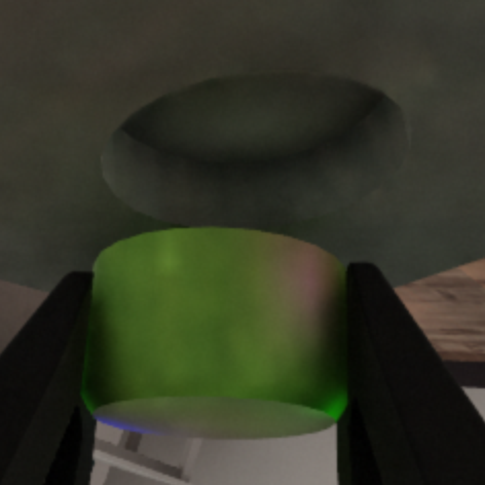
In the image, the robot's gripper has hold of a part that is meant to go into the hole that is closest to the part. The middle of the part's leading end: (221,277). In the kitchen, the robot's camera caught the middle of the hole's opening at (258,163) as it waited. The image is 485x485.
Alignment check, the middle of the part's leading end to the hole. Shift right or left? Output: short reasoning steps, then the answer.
Leading end at (221,277), hole at (258,163)
Gap along the axis ≈ 8.4 mm
Pushed straight in, it lands at (215,215)
Its miss has a component of 47.5 px left
Scale that way ≈ 8.41 px/mm
Offset = 47.5 / 8.41 = 5.6 mm
Answer: Right

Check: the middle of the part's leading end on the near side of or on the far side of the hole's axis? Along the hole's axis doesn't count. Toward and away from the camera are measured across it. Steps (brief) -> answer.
Leading end at (221,277), hole at (258,163)
Gap along the axis ≈ 8.4 mm
Pushed straight in, it lands at (215,215)
Its miss has a component of 47.0 px to the far side
Scale that way ≈ 3.9 px/mm
Offset = 47.0 / 3.9 = 12.1 mm
Answer: Far side
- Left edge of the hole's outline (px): (103,179)
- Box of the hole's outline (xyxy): [101, 70, 412, 229]
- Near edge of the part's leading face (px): (211,226)
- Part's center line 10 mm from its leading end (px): (217,358)
